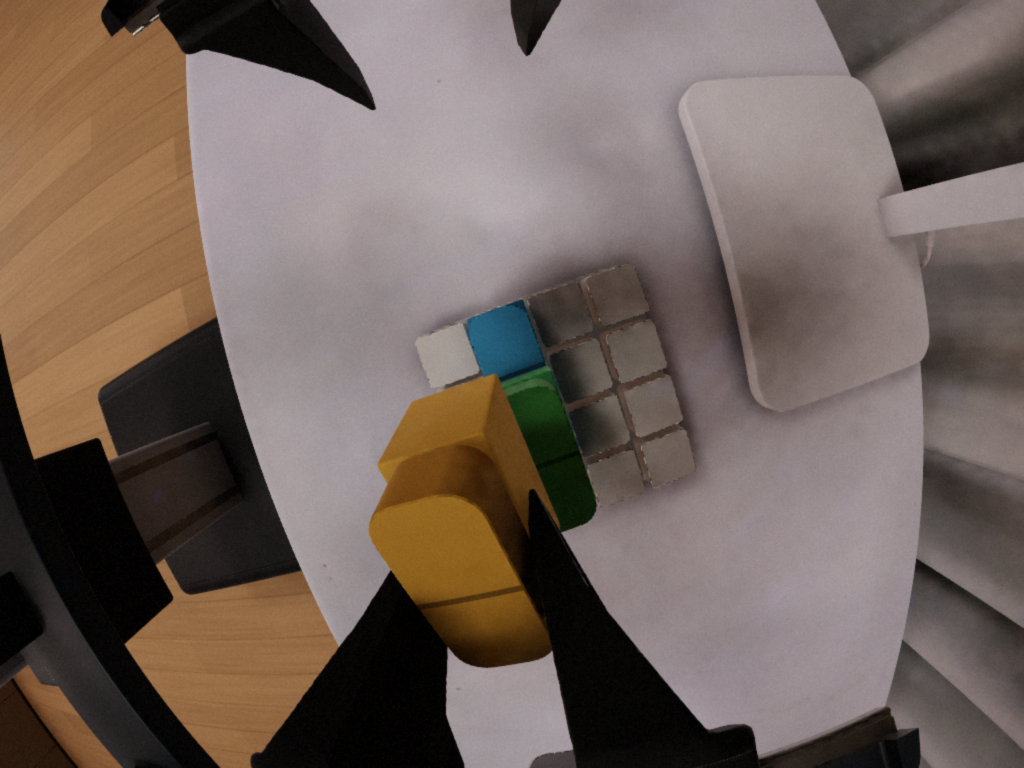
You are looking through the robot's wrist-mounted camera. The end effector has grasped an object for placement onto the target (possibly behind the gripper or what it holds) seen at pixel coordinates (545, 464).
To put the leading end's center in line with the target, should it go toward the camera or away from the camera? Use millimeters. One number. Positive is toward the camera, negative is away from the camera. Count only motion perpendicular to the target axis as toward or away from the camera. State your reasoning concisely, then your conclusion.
Leading end at [489, 468], target at [545, 464]
Gap along the axis ≈ 22.7 mm
Pushed straight on, it lands at [492, 449]
Its miss has a component of 16.2 px toward the camera
Scale that way ≈ 2.52 px/mm
Offset = 16.2 / 2.52 = 6.4 mm
Answer: -6.4

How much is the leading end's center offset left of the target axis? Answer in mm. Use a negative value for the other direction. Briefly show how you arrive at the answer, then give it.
Leading end at [489, 468], target at [545, 464]
Gap along the axis ≈ 22.7 mm
Pushed straight on, it lands at [492, 449]
Its miss has a component of 52.1 px left
Scale that way ≈ 2.65 px/mm
Offset = 52.1 / 2.65 = 19.7 mm
Answer: 19.7

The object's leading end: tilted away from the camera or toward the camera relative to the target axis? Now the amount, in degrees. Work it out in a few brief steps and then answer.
If it were straight, the object would be seen about 18° from end-on
It's seen about 33° from end-on
Its back end leans 33 - 18 = 15° away from the camera, so its leading end points toward the camera
Answer: Toward, 15 degrees

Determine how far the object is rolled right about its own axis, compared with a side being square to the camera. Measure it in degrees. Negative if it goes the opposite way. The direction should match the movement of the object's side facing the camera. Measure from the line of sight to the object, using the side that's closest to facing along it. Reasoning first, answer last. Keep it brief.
Across its leading end, its midline runs from [449, 479] to [531, 456]
Square to the camera, that would run from [445, 460] to [533, 475]
So it's rolled about 30° left
Answer: -30

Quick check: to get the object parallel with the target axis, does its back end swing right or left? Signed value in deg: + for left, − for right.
-3

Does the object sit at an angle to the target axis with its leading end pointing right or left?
Right
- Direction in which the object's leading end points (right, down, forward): [0.05, -0.38, 0.92]
